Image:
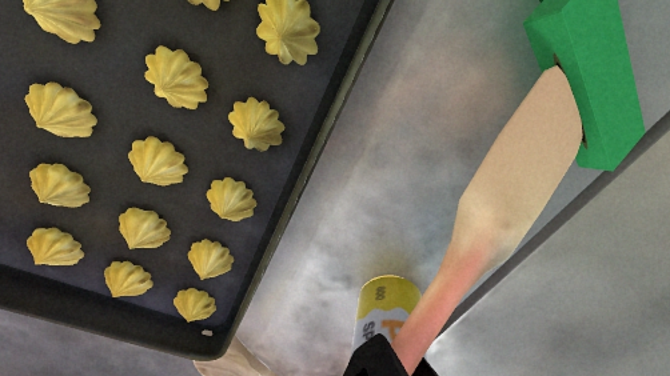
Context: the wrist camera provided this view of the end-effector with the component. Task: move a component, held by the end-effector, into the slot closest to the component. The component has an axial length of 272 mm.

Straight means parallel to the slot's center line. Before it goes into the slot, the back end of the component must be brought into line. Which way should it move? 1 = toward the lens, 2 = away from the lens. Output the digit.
2
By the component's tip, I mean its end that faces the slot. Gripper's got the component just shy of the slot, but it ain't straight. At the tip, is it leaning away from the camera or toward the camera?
Away
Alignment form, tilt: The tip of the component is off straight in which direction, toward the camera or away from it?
The tip is off straight by 7° away from the camera.
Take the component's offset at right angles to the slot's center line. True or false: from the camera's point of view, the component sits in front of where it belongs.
True
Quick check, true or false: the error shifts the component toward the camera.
True
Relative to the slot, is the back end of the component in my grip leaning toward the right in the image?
Yes
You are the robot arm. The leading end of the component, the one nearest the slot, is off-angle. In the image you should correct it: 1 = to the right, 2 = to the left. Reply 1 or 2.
1
